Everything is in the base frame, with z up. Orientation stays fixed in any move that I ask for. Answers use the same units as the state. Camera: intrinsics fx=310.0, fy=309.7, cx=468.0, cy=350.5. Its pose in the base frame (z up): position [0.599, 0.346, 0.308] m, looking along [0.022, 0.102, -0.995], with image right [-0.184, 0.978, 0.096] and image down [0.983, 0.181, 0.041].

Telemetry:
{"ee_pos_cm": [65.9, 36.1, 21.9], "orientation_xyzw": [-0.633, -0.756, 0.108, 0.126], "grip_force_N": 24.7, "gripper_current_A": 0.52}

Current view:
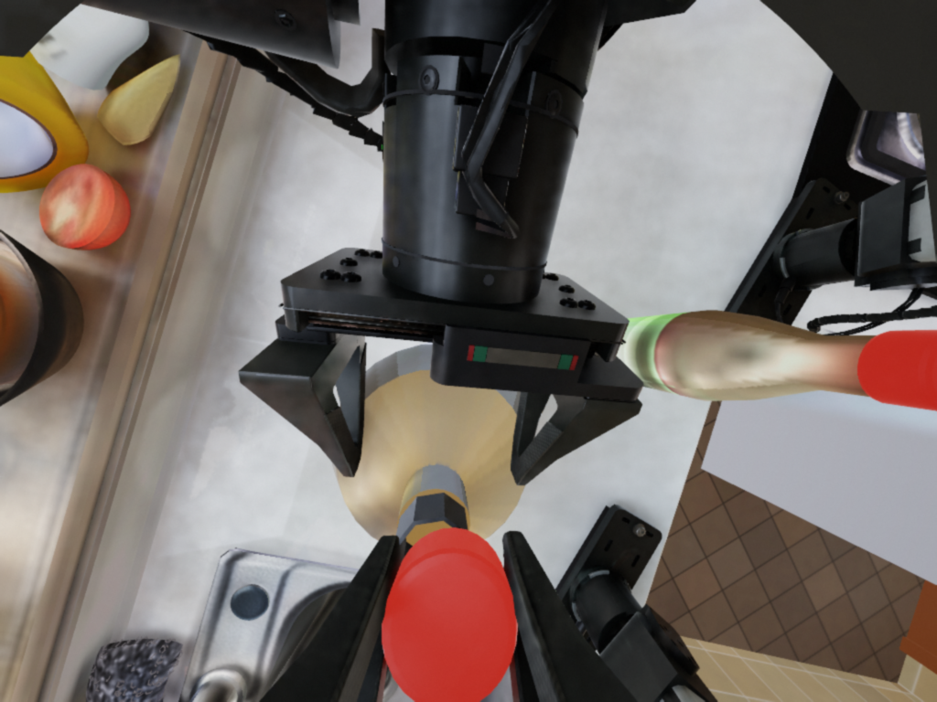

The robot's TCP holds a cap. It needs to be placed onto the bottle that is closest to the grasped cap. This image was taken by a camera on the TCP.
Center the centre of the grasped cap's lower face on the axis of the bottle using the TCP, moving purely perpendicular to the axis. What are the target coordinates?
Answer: [66.0, 35.6, 21.9]
